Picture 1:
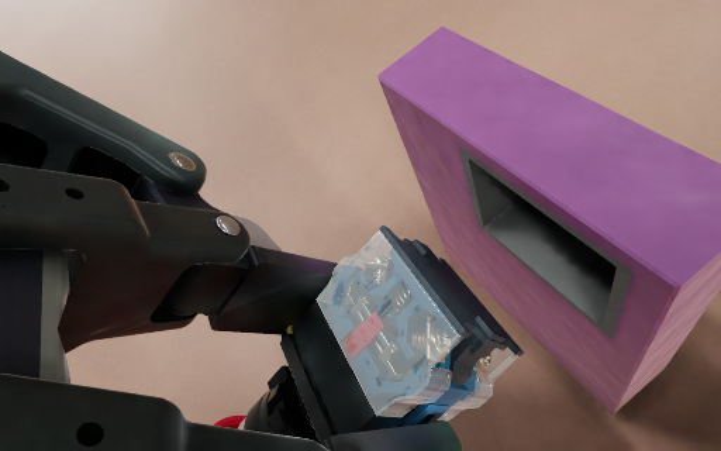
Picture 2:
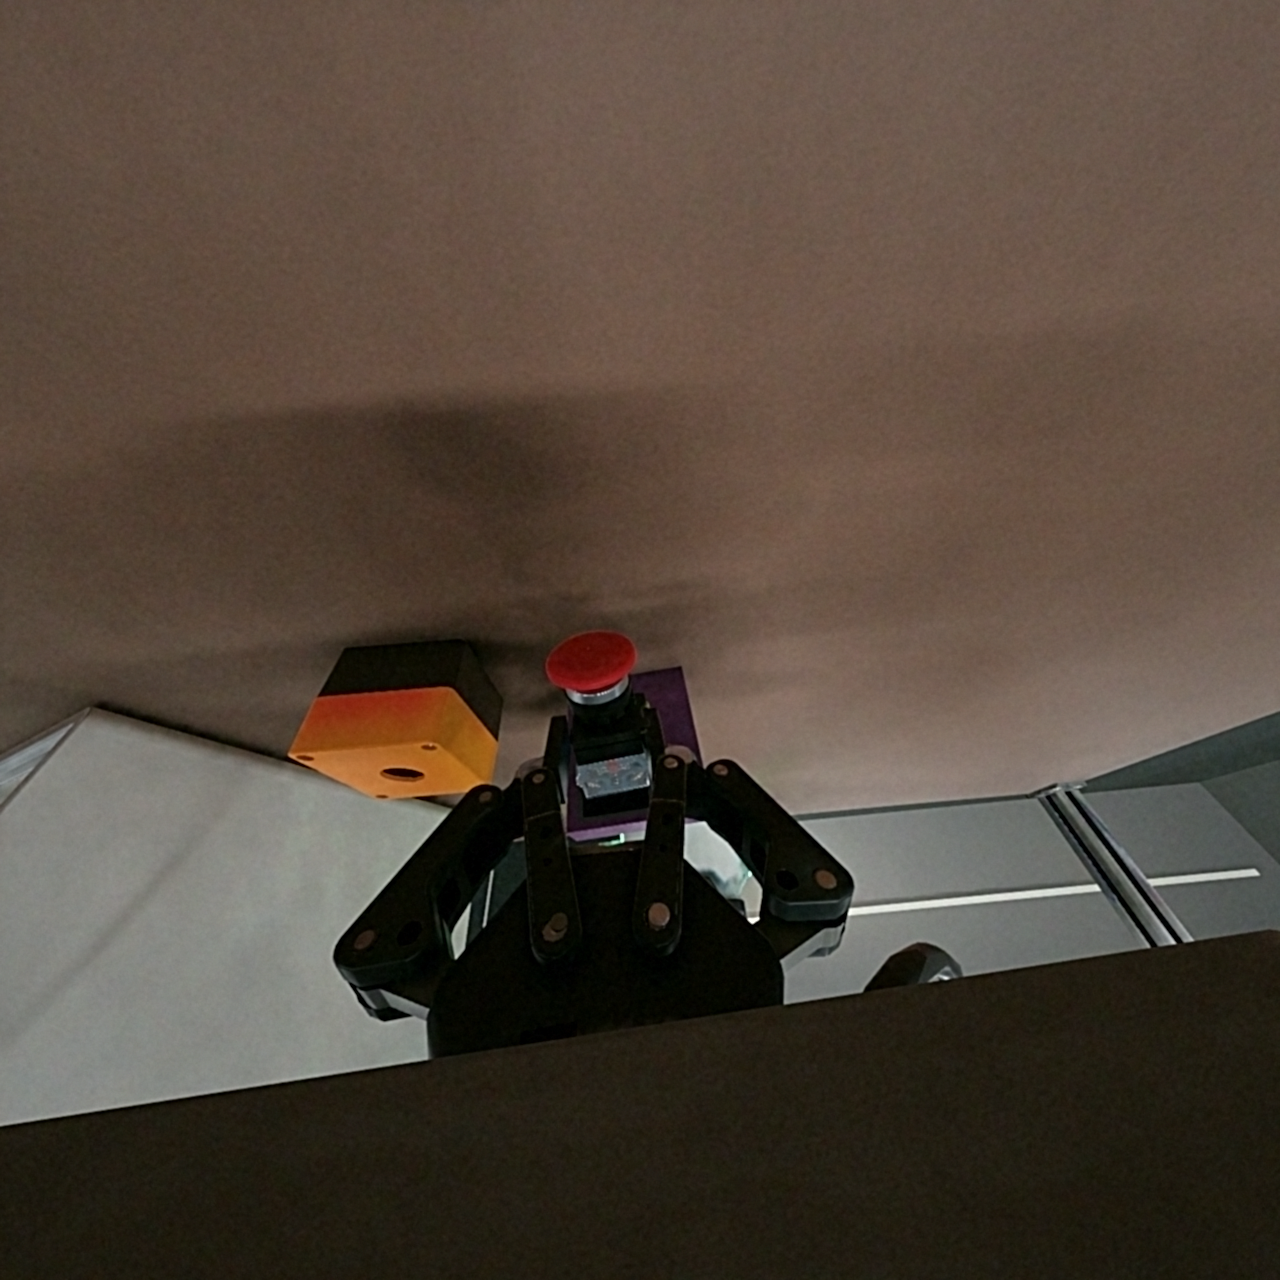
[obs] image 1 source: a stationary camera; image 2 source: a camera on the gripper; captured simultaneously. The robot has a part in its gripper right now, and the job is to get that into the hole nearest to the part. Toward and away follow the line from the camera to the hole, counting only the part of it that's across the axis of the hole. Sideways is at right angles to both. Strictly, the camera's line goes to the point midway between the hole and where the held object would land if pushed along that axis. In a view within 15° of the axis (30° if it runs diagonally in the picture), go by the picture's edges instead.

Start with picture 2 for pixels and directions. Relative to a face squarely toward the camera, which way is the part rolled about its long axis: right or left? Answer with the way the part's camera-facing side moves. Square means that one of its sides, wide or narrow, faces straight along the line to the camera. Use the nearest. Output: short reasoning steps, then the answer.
Across its leading end, its midline runs from (586,777) to (645,766)
Square to the camera, that would run from (586,779) to (644,764)
So it's rolled about 4° left
=> Left
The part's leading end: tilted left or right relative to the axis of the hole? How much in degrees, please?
Left, 12°
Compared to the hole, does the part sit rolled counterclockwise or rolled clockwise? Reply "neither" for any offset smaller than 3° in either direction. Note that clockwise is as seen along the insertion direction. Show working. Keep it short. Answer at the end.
Across its leading end, its midline runs from (586,777) to (645,766)
Matched to the hole, that would run from (586,775) to (645,768)
So it's rolled about 5° counterclockwise
=> Counterclockwise
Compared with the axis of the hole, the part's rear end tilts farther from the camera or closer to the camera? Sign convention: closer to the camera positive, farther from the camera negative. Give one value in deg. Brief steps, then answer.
Leading end at (616,771)
50 mm back along its center line: (601,701)
If it were straight, that would be at (594,734)
The difference has a component of 27.4 px farther from the camera
At about 1.95 px/mm, that's 27.4 / 1.95 = 14.1 mm
Its rear end leans asin(14.1 / 50) = 16° that way, so its leading end points closer to the camera
=> -16
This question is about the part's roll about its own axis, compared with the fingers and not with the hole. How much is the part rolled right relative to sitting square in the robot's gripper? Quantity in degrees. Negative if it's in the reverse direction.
+3
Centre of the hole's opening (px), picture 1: (535,242)
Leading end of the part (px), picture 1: (457,284)
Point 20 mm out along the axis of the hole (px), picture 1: (466,299)
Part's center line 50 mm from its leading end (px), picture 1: (318,422)
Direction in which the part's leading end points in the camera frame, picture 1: [0.65, -0.73, -0.23]
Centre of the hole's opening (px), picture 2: (614,785)
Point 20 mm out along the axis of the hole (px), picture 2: (607,774)
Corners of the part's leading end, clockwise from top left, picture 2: (585,757), (641,746), (649,788), (587,801)
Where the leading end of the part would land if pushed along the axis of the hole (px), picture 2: (622,782)
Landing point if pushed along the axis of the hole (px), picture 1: (520,232)
